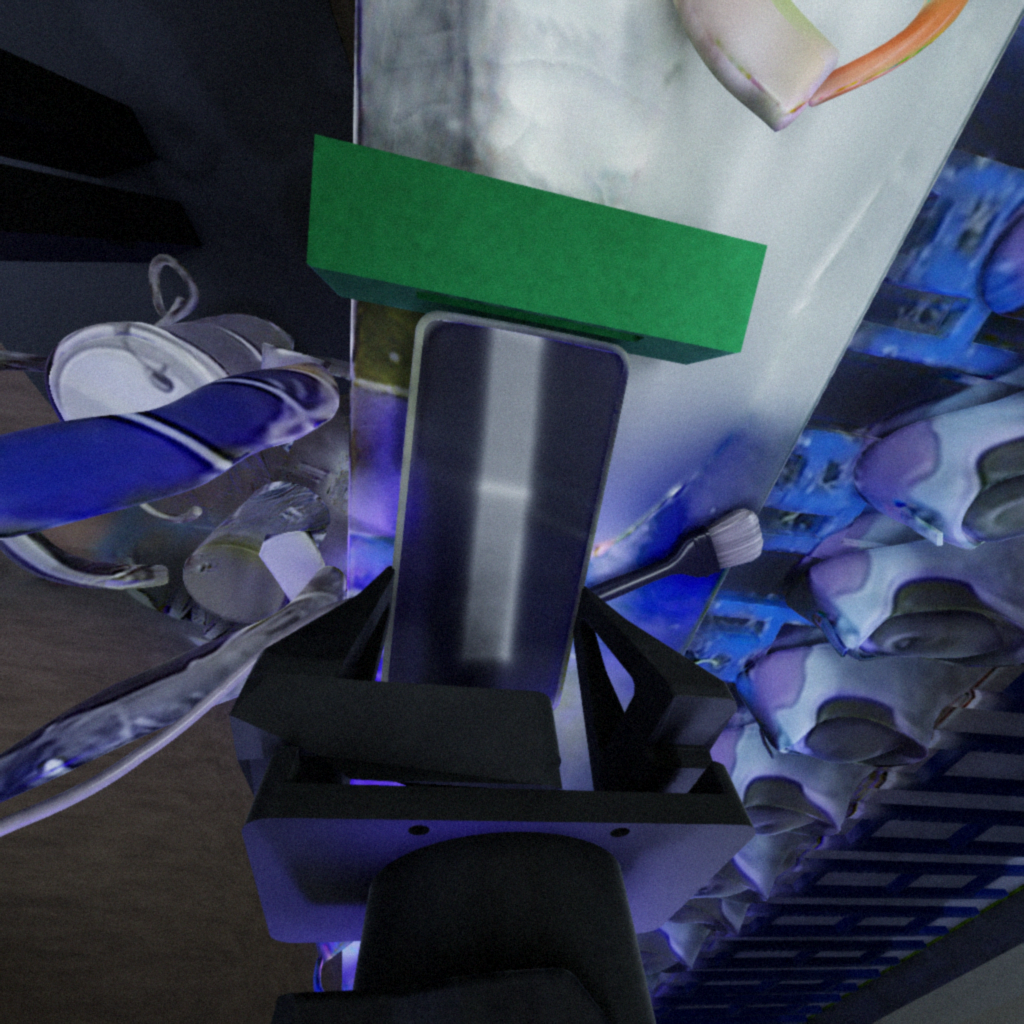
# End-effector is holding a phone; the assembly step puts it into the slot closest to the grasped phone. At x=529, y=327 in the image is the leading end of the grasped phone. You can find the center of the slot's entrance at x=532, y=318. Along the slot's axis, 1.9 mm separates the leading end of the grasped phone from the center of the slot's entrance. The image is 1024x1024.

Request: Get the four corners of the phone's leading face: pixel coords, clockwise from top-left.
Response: x=430, y=306, x=625, y=344, x=616, y=346, x=432, y=311
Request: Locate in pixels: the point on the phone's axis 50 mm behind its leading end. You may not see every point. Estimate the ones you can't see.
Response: x=508, y=464
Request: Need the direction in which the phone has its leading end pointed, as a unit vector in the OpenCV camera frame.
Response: [0.16, -0.96, -0.24]
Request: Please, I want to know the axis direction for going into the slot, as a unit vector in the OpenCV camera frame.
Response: [0.16, -0.97, -0.19]
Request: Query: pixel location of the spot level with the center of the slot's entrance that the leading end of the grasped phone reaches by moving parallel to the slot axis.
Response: x=530, y=322
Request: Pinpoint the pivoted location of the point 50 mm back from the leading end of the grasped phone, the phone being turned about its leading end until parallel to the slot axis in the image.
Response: x=507, y=464
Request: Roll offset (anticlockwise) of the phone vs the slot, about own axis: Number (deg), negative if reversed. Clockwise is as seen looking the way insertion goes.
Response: -1
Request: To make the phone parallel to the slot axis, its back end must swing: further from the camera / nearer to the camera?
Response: nearer
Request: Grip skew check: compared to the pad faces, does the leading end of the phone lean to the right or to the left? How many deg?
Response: 0°
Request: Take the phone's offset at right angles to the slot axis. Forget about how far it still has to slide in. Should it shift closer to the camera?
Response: Yes
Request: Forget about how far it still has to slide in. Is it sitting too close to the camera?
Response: No
